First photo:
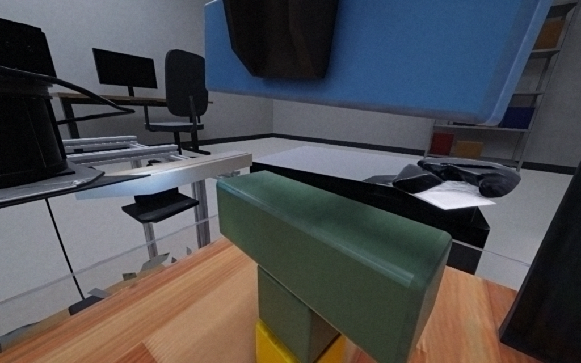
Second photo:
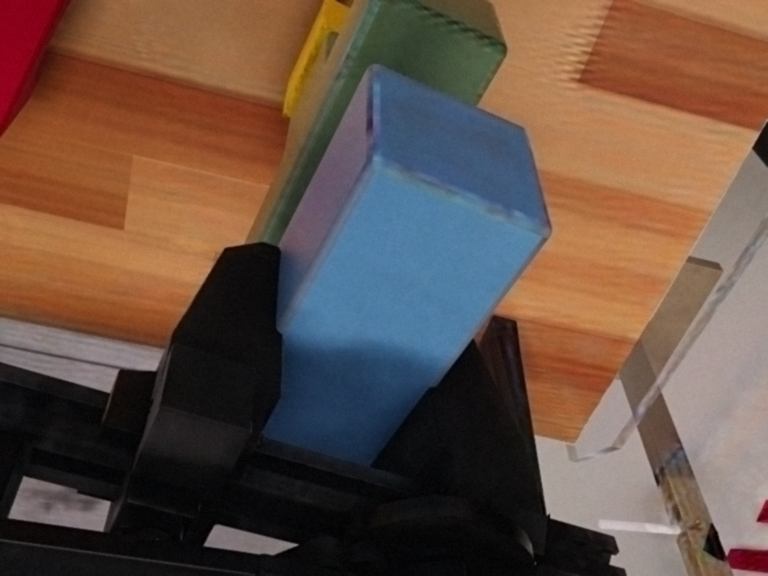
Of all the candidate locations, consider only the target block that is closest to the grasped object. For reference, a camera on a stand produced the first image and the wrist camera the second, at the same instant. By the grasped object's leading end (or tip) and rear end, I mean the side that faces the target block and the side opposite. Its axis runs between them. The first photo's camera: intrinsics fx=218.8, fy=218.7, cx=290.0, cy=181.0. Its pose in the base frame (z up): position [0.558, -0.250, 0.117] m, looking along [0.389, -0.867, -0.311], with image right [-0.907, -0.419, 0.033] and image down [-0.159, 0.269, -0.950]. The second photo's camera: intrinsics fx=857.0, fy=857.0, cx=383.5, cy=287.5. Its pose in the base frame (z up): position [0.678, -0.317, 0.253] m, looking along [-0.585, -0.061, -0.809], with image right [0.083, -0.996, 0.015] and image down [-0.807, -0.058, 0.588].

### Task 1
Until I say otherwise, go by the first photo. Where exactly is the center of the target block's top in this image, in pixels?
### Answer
(306, 199)
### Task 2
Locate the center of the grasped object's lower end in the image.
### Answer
(311, 104)
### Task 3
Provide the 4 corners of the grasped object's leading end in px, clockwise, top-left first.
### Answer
(204, 90), (262, 97), (498, 127), (486, 125)
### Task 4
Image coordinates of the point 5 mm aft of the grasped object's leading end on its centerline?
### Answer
(314, 86)
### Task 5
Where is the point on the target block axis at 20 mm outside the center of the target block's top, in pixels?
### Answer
(309, 145)
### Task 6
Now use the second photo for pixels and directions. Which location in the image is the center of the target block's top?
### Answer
(354, 194)
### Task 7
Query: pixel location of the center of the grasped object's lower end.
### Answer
(342, 282)
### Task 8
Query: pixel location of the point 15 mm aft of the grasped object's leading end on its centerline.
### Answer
(339, 337)
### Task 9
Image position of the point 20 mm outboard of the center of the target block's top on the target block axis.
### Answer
(353, 243)
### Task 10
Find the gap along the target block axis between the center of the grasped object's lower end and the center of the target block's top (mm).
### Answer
33.3
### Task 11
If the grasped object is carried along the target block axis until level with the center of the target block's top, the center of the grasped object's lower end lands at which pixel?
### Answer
(345, 195)
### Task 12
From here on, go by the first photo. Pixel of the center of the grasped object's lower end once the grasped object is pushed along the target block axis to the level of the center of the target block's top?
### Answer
(305, 201)
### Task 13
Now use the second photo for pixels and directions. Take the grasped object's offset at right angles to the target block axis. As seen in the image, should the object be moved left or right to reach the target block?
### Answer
Right
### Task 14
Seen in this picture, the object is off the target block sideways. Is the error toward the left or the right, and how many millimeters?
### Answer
Toward the left, 2.0 mm
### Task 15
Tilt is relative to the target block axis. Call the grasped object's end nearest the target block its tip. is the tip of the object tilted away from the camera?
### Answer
no
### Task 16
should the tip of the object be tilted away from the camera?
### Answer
yes
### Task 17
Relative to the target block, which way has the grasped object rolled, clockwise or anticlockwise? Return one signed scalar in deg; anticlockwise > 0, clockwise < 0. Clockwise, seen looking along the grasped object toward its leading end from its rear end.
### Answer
0
